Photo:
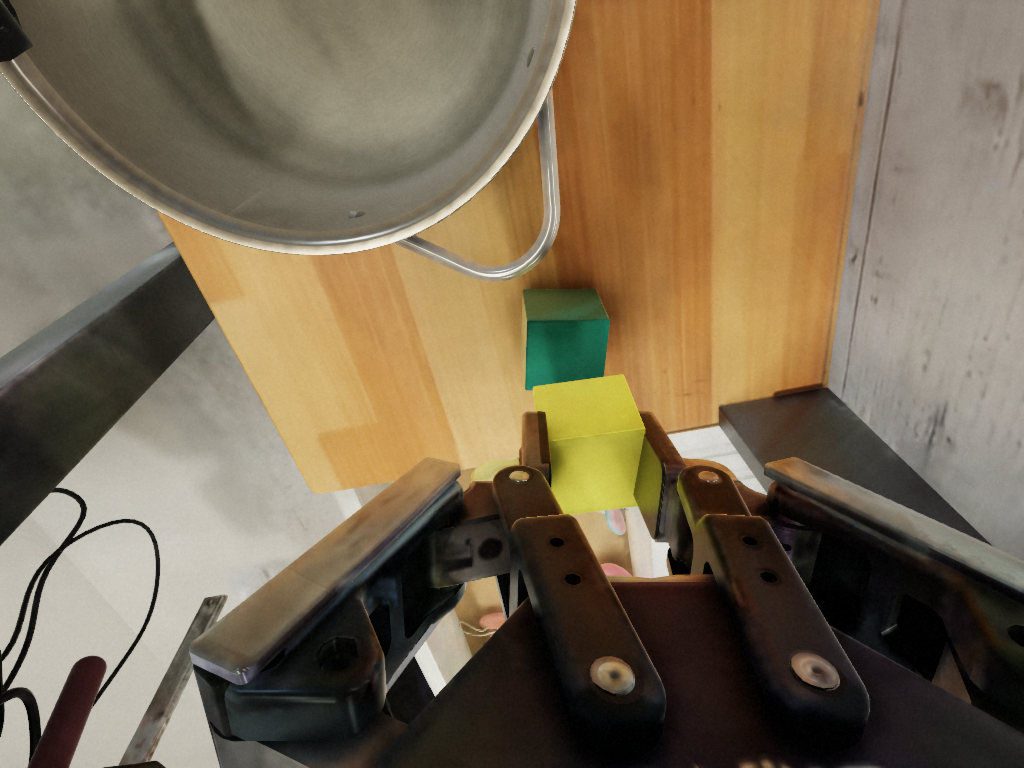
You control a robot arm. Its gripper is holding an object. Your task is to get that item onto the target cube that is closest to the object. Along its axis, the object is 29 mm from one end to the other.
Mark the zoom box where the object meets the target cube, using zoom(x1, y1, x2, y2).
zoom(450, 270, 720, 540)
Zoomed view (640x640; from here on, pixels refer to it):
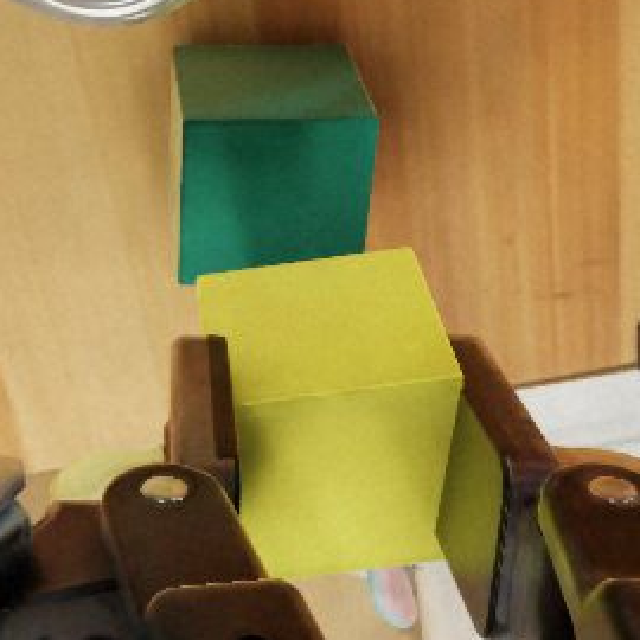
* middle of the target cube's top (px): (275, 206)
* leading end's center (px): (311, 346)
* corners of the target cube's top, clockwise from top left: (181, 119), (382, 117), (362, 286), (177, 288)
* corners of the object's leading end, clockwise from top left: (194, 274), (411, 244), (418, 414), (219, 440)
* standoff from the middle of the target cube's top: 26.7 mm
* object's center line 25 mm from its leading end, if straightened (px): (341, 466)
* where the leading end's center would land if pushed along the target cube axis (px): (285, 247)

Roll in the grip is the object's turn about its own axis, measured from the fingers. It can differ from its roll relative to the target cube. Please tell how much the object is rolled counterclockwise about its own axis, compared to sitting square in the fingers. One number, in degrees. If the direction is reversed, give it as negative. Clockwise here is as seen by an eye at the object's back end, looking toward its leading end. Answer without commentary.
9

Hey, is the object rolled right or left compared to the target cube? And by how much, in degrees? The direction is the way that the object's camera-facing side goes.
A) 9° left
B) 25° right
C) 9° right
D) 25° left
A

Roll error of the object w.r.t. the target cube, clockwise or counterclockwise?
counterclockwise

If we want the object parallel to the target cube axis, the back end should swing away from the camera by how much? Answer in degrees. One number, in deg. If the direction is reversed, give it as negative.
1

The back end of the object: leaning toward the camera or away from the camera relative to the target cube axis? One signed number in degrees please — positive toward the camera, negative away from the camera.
1

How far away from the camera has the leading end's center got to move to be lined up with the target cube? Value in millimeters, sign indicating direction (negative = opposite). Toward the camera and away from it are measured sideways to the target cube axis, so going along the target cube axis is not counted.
-7.6
